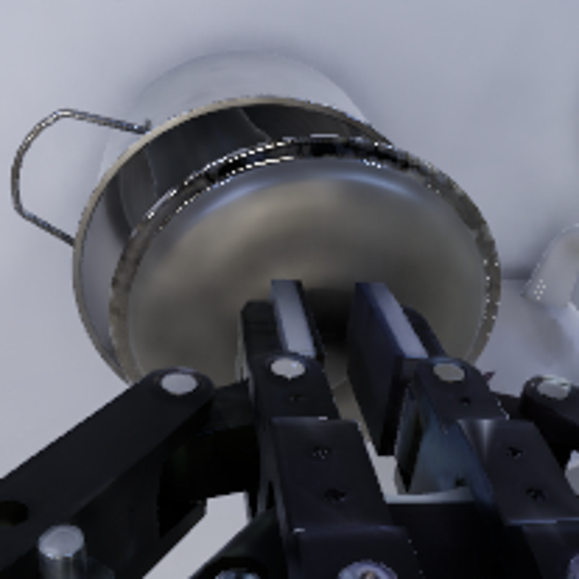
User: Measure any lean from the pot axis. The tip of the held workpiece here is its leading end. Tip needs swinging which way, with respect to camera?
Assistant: Away from the camera.
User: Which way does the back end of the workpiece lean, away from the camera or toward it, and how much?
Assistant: Away from the camera, 6 degrees.
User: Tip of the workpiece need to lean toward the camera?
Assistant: No
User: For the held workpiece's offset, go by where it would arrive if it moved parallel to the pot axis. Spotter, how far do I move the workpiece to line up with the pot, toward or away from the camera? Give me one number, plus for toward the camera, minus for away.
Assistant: +6.2 mm
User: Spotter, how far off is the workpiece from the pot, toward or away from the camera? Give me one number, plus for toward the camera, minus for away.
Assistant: -6.2 mm
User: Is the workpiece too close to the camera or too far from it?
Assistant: Too far
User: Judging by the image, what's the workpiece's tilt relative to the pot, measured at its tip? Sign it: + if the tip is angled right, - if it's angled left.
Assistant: 2°
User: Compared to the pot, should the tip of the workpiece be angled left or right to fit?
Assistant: Left.
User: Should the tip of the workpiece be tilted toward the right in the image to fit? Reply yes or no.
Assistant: no
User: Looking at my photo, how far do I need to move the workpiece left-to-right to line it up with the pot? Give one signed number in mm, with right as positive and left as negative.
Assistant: -9.4 mm
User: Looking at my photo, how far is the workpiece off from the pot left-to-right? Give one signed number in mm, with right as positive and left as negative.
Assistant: +9.4 mm
